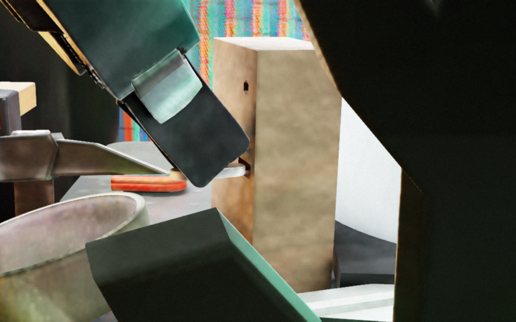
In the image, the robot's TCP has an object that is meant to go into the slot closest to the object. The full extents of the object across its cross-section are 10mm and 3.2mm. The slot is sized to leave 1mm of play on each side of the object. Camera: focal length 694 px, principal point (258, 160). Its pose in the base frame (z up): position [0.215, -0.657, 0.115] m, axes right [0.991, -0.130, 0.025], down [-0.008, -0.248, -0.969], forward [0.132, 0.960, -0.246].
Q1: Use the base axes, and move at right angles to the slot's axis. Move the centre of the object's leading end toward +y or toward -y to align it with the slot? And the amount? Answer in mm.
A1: 4.9 mm +y
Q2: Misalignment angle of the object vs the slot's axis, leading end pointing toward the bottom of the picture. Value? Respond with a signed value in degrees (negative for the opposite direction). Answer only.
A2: -1
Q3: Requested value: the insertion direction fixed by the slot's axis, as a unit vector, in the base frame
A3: [0.97, 0.22, 0.00]
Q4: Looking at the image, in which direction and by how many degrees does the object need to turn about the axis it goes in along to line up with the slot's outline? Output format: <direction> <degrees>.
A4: clockwise 7
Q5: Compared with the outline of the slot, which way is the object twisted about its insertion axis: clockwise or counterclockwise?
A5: It's twisted counterclockwise.
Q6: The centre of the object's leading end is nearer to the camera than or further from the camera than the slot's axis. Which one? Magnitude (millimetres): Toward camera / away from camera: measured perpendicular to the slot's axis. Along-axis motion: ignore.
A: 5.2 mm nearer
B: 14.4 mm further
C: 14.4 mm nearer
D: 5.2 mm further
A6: A
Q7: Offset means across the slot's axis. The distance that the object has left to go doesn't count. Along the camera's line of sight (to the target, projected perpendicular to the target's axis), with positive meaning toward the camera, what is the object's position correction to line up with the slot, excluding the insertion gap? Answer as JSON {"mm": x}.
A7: {"mm": -5.2}
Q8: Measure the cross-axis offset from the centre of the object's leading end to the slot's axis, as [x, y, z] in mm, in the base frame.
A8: [-1.1, 4.9, -1.1]
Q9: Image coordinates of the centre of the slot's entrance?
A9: (244, 167)
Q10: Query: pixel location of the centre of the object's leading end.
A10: (243, 168)
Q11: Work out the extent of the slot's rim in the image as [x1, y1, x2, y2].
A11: [238, 156, 250, 180]
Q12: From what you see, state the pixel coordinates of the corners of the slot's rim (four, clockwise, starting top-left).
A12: (238, 156), (250, 165), (250, 180), (238, 170)
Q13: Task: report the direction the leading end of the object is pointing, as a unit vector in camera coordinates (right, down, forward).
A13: [0.94, -0.08, 0.34]
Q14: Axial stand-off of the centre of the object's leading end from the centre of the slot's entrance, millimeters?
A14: 2.0 mm
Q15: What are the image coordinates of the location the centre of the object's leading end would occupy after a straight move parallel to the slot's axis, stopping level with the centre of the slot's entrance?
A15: (249, 168)
